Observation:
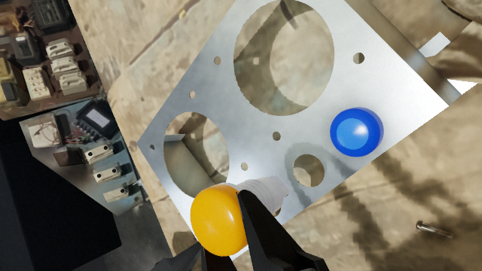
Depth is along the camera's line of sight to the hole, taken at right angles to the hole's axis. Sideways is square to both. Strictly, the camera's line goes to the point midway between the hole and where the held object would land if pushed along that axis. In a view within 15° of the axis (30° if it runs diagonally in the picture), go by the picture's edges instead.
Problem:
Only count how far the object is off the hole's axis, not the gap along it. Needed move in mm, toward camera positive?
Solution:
-5.0 mm
